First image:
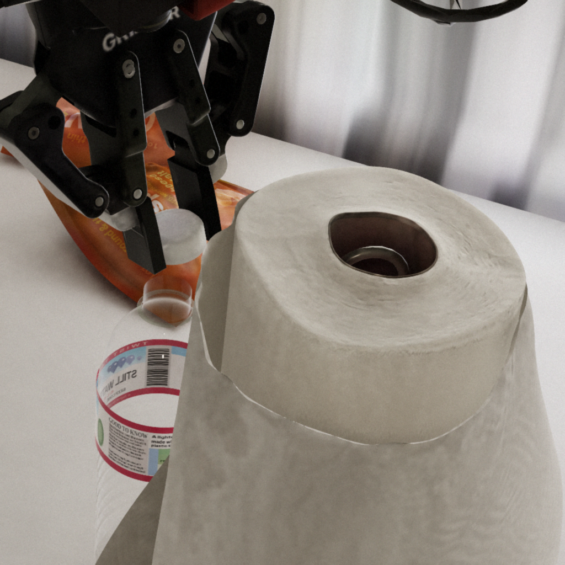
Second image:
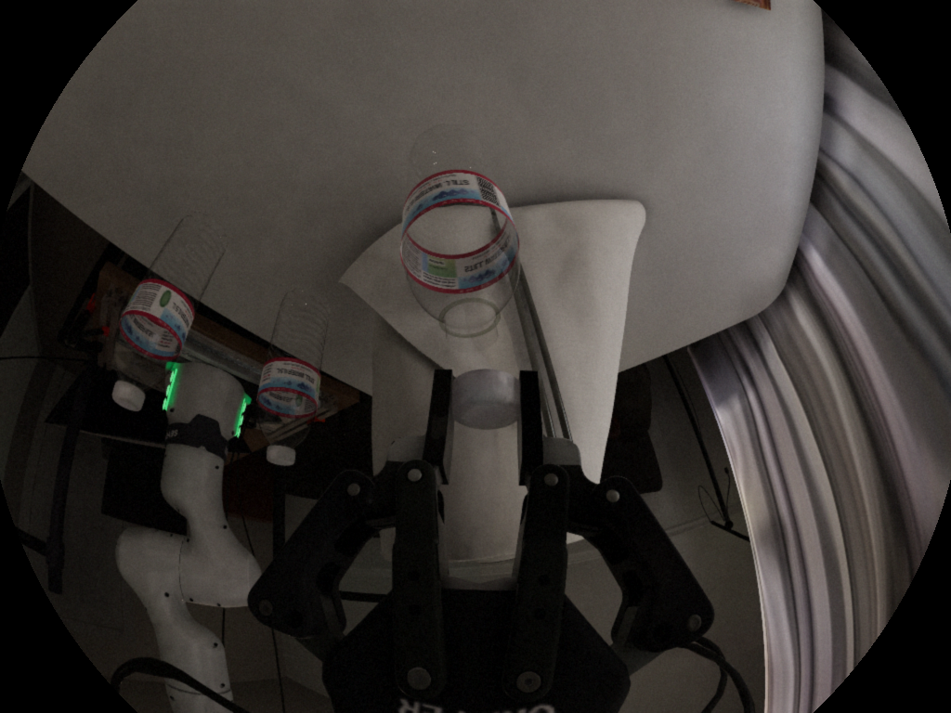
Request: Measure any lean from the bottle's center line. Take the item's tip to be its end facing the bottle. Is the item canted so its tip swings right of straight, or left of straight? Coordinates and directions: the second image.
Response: Right
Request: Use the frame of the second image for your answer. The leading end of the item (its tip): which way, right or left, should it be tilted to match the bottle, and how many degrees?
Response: Left, 8°
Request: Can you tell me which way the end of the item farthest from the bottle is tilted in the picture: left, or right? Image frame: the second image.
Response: Left
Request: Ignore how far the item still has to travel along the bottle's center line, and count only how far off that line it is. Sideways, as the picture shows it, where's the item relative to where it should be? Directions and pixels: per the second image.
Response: Too far right
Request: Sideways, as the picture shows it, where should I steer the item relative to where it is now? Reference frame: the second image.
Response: Further left
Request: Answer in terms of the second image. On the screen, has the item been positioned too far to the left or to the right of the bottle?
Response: It has been positioned too far to the right.
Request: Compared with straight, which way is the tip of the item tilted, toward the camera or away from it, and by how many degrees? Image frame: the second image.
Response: Away from the camera, 6°
